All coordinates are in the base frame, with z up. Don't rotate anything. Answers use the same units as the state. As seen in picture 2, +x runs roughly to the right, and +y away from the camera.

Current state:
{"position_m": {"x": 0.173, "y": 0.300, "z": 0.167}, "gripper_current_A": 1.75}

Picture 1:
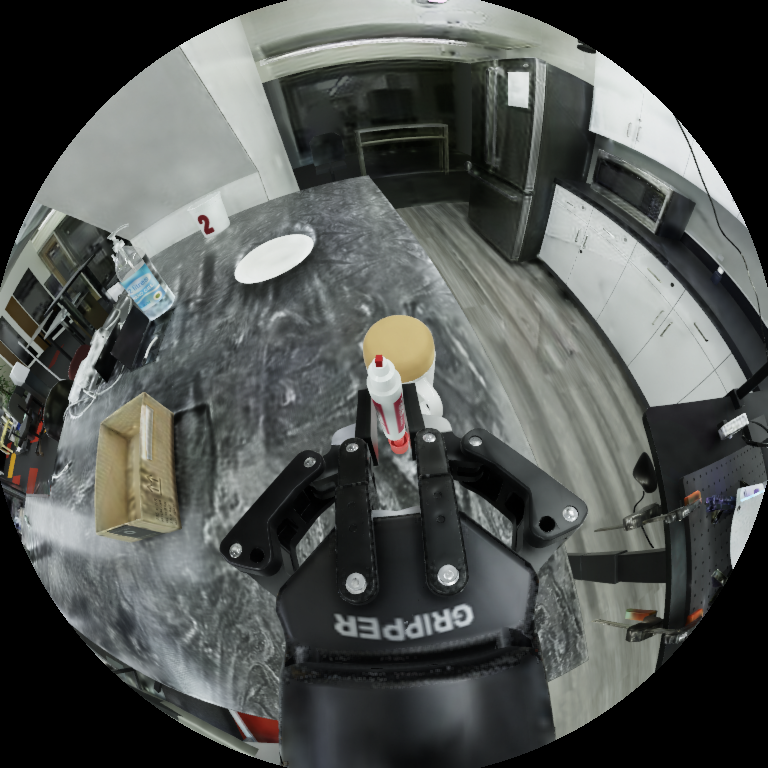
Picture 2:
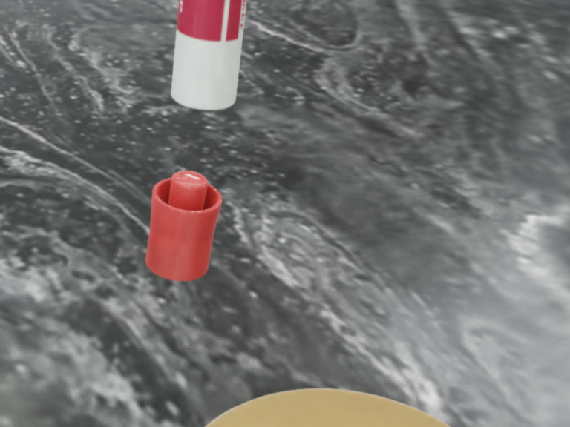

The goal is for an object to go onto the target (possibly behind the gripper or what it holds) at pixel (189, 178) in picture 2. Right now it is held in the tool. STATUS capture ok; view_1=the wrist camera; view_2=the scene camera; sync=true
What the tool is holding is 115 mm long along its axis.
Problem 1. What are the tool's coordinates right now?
{"x": 0.173, "y": 0.300, "z": 0.167}

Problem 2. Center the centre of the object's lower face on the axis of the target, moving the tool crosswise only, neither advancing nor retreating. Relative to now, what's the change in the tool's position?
{"x": 0.000, "y": -0.004, "z": 0.000}
